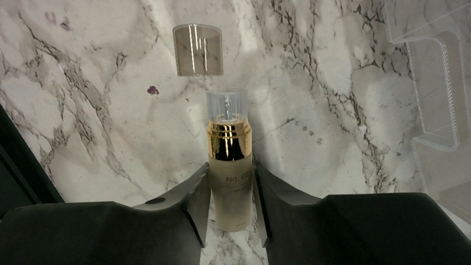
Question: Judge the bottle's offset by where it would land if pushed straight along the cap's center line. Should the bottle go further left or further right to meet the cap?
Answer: left
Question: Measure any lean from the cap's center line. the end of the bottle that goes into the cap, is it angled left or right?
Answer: left
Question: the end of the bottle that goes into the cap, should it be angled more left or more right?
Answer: right
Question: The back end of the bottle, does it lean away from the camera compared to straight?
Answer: Yes
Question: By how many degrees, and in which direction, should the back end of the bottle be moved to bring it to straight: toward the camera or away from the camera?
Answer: 5°, toward the camera
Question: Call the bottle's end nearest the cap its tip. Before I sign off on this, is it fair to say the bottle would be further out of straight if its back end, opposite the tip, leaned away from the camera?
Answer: Yes
